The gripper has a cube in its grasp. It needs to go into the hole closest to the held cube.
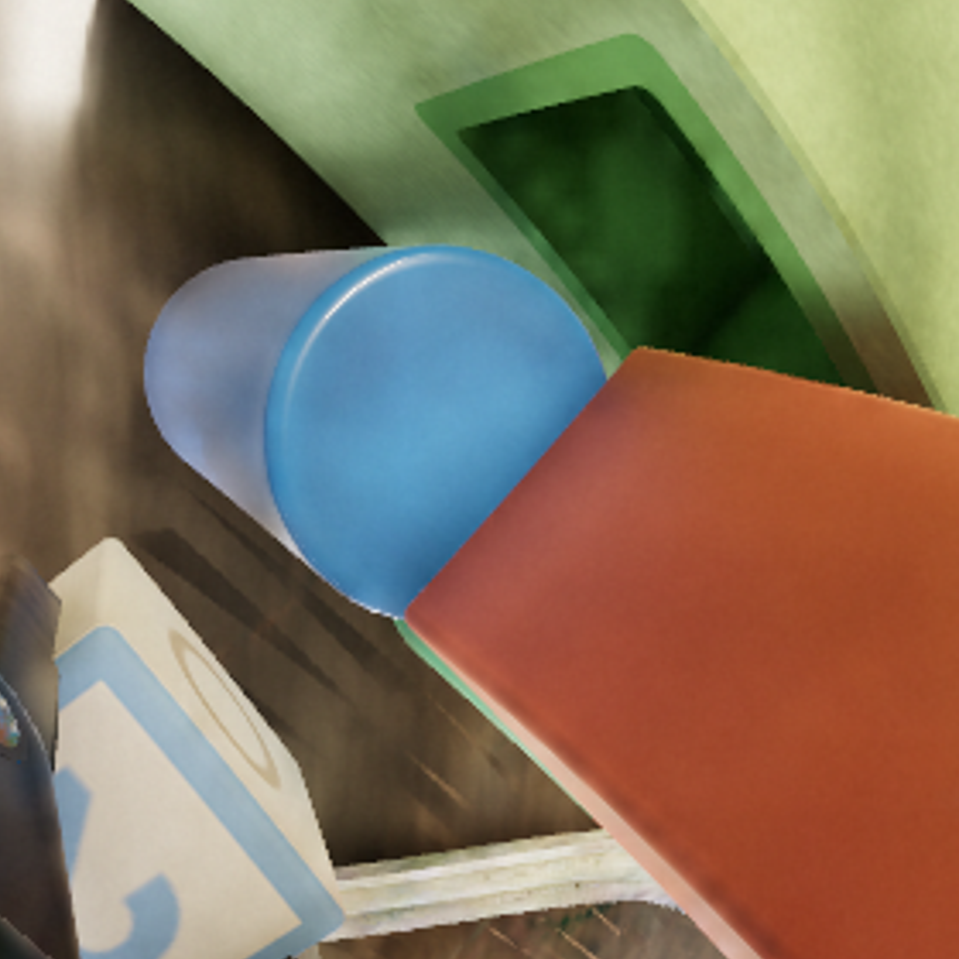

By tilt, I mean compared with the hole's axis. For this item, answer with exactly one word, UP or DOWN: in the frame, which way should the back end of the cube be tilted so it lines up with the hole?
DOWN
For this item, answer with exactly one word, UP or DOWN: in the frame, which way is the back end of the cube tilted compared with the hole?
UP
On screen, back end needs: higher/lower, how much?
Lower, 9°
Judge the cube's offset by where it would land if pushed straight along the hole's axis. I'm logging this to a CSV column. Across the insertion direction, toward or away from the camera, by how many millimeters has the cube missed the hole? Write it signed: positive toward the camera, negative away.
-5.7
